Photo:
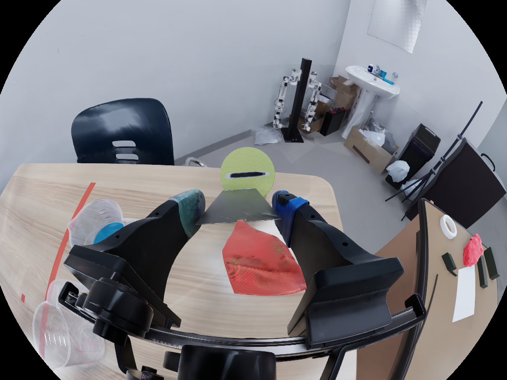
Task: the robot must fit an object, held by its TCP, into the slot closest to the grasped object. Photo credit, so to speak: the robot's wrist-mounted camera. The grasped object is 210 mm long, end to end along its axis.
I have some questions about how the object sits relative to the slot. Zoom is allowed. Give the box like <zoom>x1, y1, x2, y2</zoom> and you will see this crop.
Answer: <zoom>180, 140, 280, 240</zoom>
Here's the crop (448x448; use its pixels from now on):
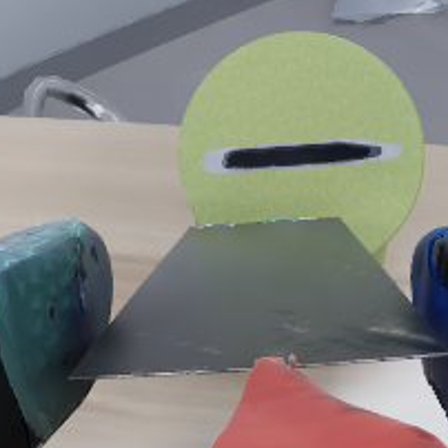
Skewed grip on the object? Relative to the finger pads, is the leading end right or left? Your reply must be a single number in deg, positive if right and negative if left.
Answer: -6
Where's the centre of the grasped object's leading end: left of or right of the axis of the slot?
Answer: Left
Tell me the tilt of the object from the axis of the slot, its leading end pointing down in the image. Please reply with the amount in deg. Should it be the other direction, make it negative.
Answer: -1
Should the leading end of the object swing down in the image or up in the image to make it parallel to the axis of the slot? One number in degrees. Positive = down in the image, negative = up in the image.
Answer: 1
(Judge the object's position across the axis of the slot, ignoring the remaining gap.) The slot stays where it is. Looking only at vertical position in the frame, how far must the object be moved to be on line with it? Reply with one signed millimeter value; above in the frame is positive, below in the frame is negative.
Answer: +19 mm
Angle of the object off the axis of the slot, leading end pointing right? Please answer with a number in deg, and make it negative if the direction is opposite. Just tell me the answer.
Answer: -1
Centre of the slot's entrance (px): (302, 154)
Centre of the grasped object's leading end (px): (264, 222)
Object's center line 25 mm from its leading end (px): (265, 232)
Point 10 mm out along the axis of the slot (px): (303, 155)
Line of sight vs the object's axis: 6°
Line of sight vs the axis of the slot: 2°
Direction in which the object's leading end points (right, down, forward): [-0.09, -0.10, 0.99]
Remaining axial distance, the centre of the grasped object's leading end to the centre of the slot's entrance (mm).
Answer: Can't tell exactly when looking along the axis: roughly 12 to 38 mm. A look from the side would help.
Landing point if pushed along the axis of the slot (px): (264, 217)
